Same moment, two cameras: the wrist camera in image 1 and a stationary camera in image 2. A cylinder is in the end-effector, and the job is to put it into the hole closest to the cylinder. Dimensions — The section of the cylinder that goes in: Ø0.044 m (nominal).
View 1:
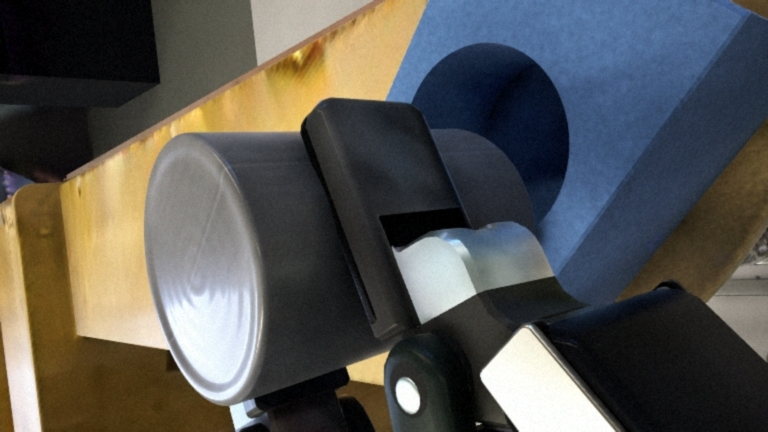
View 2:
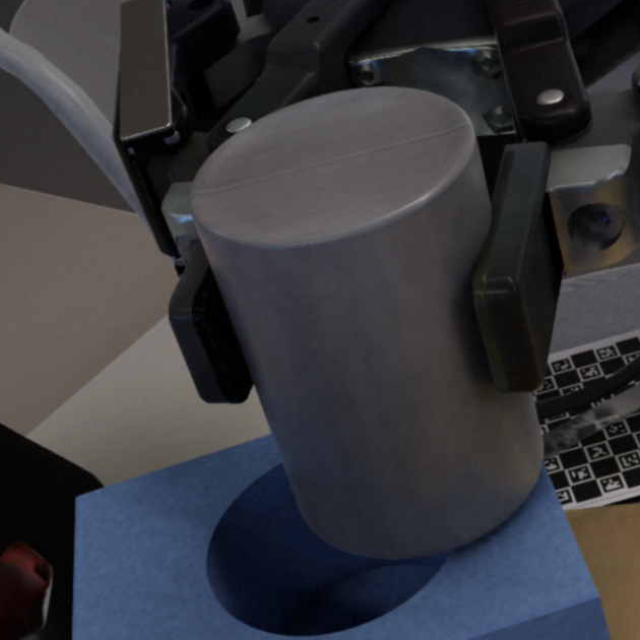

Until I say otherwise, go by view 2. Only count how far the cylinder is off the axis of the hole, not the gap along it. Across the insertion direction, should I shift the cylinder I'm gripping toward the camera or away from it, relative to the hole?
I should shift it toward the camera.
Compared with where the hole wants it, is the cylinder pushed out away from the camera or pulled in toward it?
Pushed out
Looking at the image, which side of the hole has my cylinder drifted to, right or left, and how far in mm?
Right, 17.4 mm
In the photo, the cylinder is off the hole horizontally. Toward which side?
The right side
